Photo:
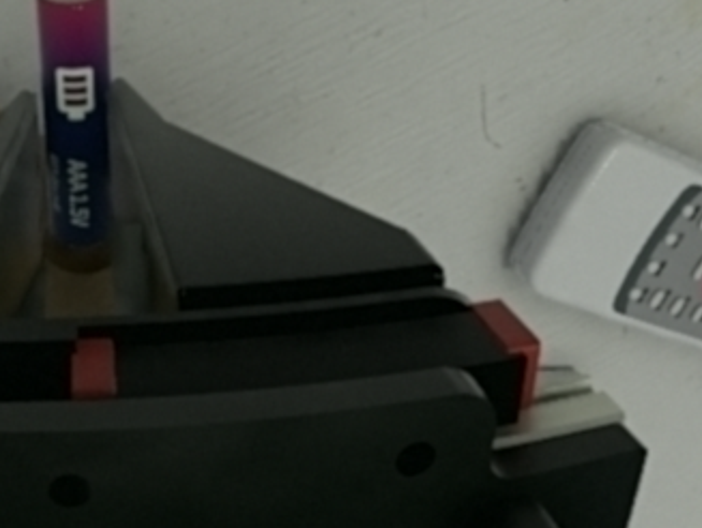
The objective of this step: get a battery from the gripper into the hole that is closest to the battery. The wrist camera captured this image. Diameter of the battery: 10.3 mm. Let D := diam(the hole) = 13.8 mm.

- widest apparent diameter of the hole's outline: 83 px
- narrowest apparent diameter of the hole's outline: 64 px
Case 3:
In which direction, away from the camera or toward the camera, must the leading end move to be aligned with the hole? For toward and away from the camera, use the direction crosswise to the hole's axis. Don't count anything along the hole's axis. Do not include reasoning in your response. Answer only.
away
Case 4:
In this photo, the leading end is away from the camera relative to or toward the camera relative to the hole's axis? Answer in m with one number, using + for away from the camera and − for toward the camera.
-0.0017
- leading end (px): (82, 234)
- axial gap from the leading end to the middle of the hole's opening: 0.0041 m
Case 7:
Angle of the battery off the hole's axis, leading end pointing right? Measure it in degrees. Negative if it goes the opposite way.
+0.7
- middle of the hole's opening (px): (83, 241)
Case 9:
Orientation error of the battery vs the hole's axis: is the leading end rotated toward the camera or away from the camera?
toward
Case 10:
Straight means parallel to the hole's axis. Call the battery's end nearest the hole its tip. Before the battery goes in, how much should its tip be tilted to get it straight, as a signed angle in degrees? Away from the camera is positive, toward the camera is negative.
+10.3°
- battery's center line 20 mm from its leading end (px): (78, 134)
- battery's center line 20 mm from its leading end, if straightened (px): (80, 149)
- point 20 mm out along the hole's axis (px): (81, 160)
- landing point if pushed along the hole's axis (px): (83, 249)
